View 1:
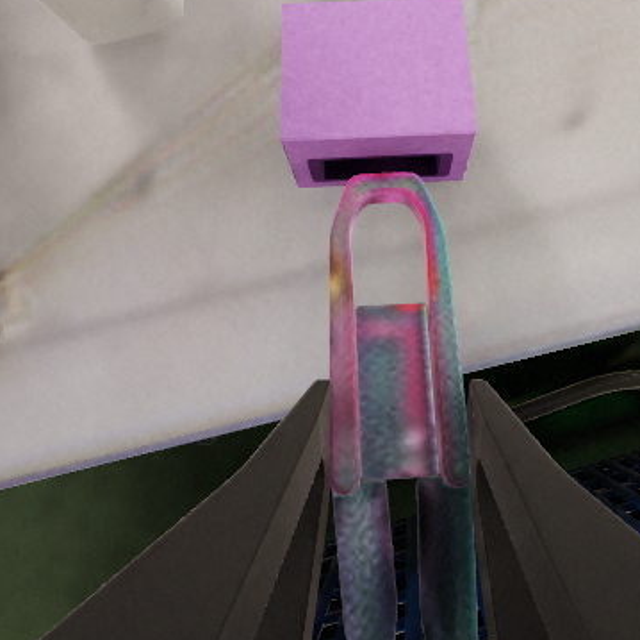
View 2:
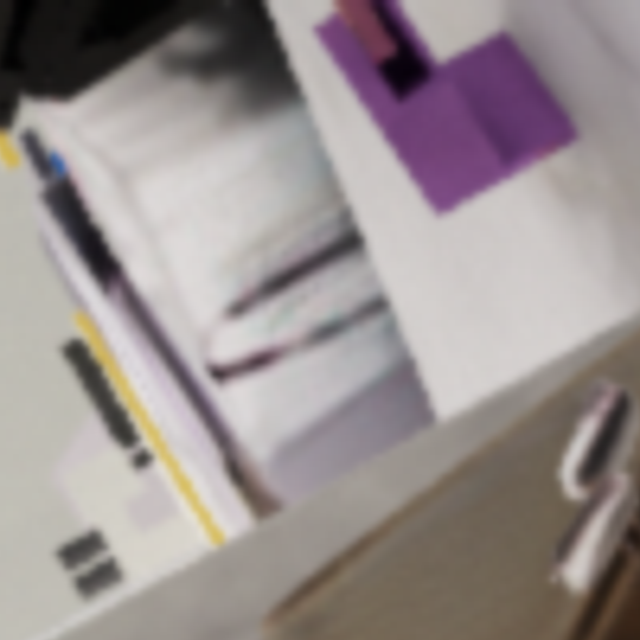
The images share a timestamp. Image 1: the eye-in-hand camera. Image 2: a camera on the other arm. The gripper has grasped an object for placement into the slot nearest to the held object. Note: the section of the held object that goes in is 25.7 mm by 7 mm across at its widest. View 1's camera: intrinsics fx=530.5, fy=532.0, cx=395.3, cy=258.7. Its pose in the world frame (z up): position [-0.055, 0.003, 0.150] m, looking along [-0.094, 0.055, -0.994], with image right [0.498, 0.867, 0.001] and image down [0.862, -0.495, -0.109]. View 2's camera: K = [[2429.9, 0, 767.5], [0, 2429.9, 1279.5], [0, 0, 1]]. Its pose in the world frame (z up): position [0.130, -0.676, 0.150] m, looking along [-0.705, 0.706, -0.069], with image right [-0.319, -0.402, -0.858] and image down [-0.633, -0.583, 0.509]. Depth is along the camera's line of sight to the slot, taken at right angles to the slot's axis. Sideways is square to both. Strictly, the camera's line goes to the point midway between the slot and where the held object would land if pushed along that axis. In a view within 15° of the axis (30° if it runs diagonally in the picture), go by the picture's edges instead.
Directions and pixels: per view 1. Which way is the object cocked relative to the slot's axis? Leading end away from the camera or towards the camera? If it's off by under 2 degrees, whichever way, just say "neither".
neither
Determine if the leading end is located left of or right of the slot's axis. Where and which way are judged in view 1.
right
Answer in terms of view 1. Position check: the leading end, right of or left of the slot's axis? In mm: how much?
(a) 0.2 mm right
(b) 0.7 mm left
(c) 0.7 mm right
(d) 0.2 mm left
c
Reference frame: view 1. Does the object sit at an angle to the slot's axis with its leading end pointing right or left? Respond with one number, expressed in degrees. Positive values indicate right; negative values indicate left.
0
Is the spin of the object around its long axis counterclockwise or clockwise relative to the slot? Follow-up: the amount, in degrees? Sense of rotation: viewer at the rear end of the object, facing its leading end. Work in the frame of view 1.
clockwise, 2 degrees
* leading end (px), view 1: (384, 178)
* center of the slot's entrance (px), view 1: (380, 168)
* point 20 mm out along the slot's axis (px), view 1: (384, 245)
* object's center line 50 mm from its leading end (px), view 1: (396, 395)
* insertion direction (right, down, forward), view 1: [-0.05, -0.95, 0.32]
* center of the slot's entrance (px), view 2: (388, 47)
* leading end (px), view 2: (376, 40)
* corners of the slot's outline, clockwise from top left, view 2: (350, 24), (379, 1), (426, 71), (397, 94)
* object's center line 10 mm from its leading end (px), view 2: (359, 15)
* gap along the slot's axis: 3.8 mm
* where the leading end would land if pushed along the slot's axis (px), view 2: (382, 50)
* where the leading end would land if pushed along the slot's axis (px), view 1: (383, 164)
